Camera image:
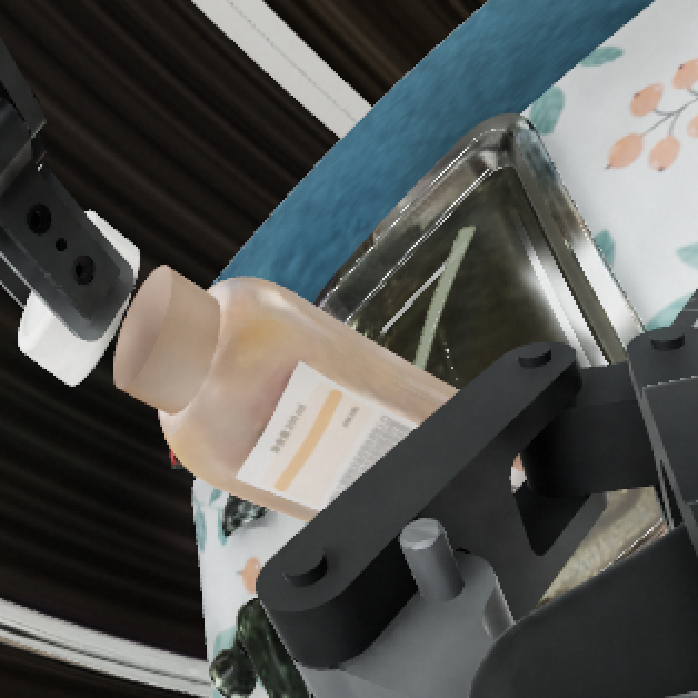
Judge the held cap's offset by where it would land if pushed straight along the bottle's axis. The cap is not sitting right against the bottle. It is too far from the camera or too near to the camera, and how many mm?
Too near to the camera, by 5.6 mm.
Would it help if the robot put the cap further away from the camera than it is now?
Yes
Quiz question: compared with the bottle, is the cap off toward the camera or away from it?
Toward it
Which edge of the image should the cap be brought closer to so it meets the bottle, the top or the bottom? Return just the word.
top
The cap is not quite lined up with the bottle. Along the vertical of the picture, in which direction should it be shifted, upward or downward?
Upward
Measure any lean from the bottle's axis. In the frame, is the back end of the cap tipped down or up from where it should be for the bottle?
up
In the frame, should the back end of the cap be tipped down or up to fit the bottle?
down
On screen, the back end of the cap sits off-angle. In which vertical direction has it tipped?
Up
